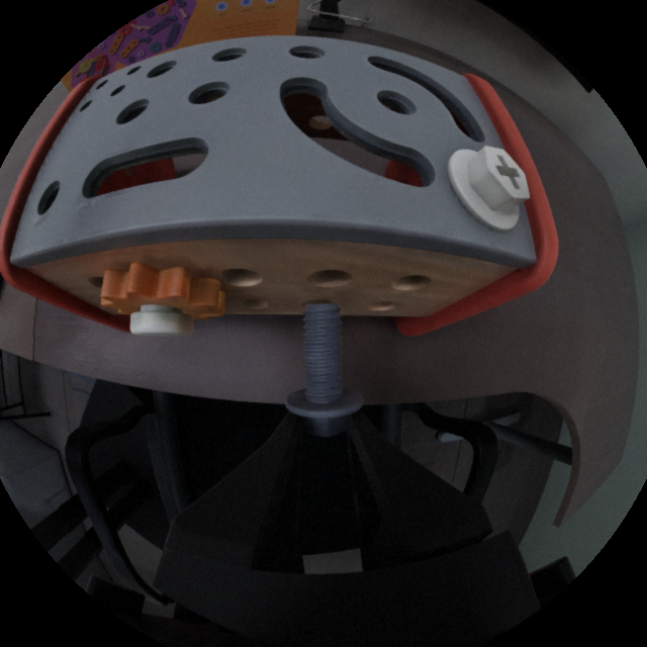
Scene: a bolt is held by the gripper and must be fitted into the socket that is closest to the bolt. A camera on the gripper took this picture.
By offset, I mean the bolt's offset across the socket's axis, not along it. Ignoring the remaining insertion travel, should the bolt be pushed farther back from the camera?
No.

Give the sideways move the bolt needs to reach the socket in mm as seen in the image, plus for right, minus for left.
+3 mm

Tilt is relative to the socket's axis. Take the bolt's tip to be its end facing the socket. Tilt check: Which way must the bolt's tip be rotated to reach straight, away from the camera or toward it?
The tip must be rotated 15° away from the camera.

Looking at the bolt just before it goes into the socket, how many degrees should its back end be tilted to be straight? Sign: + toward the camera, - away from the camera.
+15°
